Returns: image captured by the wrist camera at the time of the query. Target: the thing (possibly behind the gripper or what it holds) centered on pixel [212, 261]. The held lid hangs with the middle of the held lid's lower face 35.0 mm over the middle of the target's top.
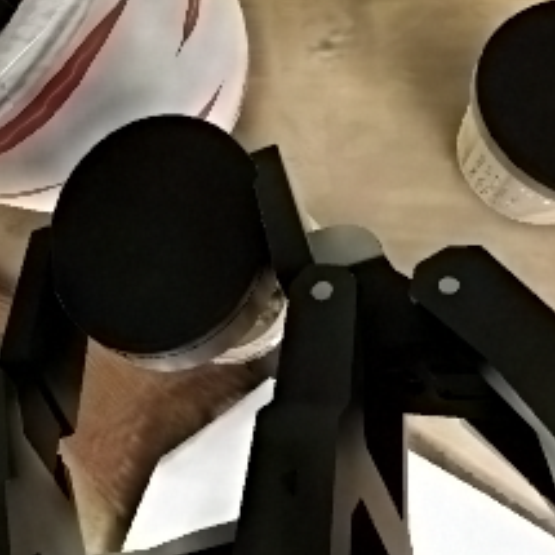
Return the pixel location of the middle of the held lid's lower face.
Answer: (171, 240)
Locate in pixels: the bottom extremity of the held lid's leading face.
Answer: (161, 371)
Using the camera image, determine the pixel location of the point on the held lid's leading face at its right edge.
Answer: (283, 237)
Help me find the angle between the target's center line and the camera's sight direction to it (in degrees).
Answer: 15°
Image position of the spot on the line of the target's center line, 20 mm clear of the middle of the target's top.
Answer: (192, 261)
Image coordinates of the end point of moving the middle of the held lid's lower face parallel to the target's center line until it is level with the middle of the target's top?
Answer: (210, 244)
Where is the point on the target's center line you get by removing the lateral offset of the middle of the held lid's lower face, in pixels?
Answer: (173, 261)
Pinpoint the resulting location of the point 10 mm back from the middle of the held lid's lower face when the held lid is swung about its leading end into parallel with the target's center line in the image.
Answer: (157, 239)
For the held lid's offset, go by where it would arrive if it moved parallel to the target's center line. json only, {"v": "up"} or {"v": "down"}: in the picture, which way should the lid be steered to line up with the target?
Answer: {"v": "down"}
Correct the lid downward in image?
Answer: Yes
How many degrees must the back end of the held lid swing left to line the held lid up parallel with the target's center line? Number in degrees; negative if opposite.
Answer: -2
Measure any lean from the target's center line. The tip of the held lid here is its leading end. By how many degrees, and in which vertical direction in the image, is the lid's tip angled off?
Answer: 17° down
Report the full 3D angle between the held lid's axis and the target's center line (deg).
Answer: 18°
